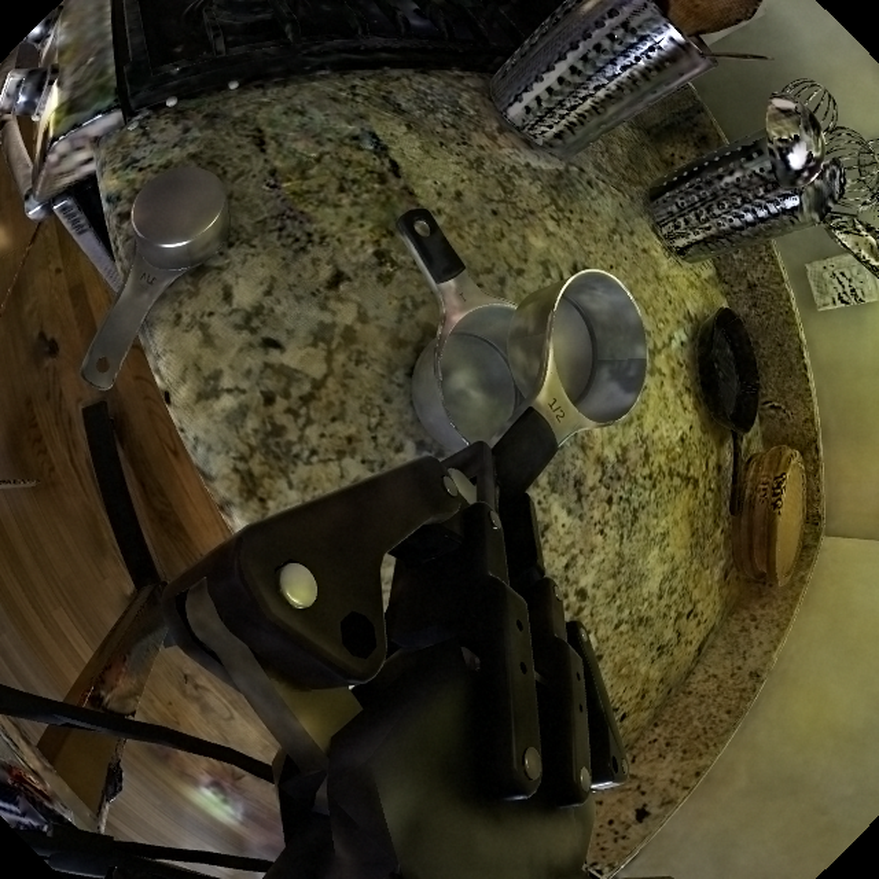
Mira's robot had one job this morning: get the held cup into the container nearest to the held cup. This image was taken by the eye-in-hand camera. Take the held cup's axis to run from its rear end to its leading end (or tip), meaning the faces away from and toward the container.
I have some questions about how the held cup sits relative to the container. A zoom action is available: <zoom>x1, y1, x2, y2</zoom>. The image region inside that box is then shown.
<zoom>270, 170, 650, 550</zoom>
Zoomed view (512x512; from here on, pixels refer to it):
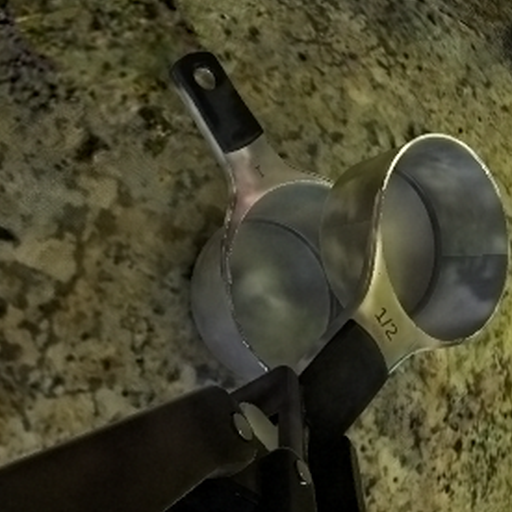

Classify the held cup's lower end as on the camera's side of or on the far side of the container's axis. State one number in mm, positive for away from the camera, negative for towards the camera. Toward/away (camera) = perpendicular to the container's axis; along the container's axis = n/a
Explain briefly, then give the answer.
Leading end at (383, 244), container at (325, 283)
Gap along the axis ≈ 21.0 mm
Pushed straight in, it lands at (349, 254)
Its miss has a component of 31.5 px away from the camera
Scale that way ≈ 1.91 px/mm
Offset = 31.5 / 1.91 = 16.5 mm
Final answer: 16.5

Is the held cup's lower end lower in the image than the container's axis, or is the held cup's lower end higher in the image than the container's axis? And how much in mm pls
higher, 8.6 mm

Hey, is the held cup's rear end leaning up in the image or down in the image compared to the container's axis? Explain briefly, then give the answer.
Leading end at (383, 244)
30 mm back along its center line: (443, 239)
If it were straight, that would be at (441, 227)
The difference has a component of 12.4 px down in the image
At about 2.95 px/mm, that's 12.4 / 2.95 = 4.2 mm
Its rear end leans asin(4.2 / 30) = 8° that way, so its leading end points up in the image
Final answer: down

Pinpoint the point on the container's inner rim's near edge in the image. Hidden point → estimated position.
(234, 310)

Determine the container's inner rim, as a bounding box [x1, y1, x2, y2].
[229, 182, 401, 389]

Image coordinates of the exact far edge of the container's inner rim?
(396, 262)

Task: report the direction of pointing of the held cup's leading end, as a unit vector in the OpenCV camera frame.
[-0.47, -0.11, 0.88]

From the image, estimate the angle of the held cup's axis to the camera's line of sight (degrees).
45°

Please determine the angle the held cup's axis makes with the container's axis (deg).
8°
